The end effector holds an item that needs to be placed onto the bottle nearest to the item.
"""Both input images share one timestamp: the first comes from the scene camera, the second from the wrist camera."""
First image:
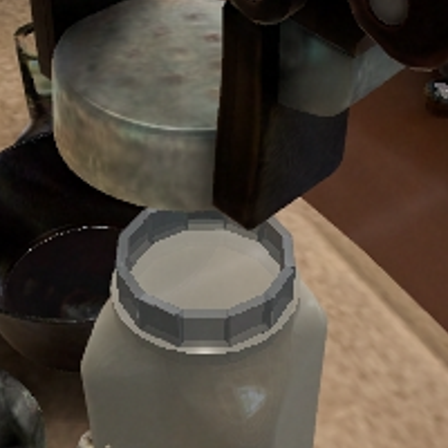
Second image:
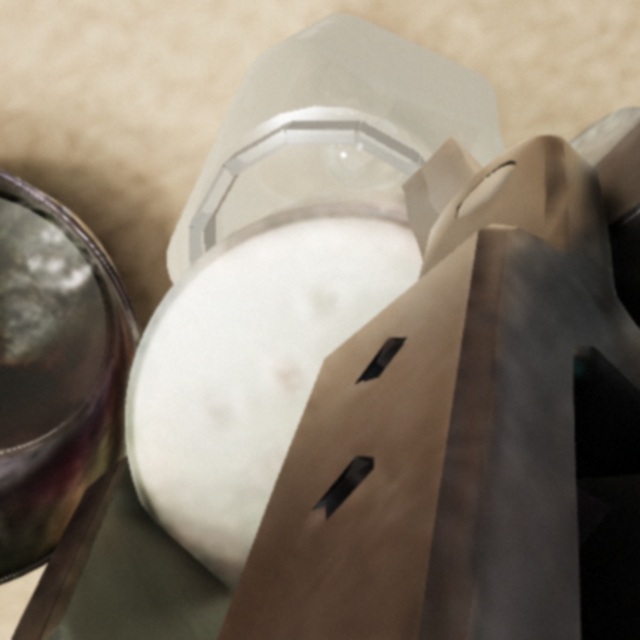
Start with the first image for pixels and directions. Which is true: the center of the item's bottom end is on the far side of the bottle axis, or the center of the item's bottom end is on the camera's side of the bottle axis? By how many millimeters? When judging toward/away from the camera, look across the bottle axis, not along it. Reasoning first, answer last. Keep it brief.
The first image: leading end at (176,134), bottle at (204,250)
The second image: leading end at (353,381), bottle at (322,260)
Let g be the gap along the axis, d the offset away from the first image's camera, and s the offset to the right in the first image
s ≈ -4.6 mm
In the first image it looks 19.5 mm out along the axis: 0.72 g + 0.69 d + 0.01 s = 19.5
In the second image it looks 7.3 mm across the axis (right is positive): -0.93 d - 0.37 s = 7.3
Solving: g = 32.9 mm, d = -6.0 mm
Final answer: Camera's side, 6.0 mm
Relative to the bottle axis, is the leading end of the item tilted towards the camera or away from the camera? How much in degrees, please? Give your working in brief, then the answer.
If it were straight, the item would be seen about 53° from end-on
It's seen about 53° from end-on
Its tail end leans 53 - 53 = 0°
Final answer: 0 degrees
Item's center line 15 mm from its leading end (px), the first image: (182,58)
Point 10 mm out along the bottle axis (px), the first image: (204,212)
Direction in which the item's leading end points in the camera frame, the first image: [-0.05, 0.75, 0.66]
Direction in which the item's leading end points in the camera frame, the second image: [-0.04, -0.08, 1.00]
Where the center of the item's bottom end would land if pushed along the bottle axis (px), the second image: (370,292)
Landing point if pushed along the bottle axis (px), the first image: (181,273)
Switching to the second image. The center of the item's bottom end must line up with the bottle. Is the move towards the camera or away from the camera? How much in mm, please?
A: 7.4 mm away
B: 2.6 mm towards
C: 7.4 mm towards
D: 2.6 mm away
B
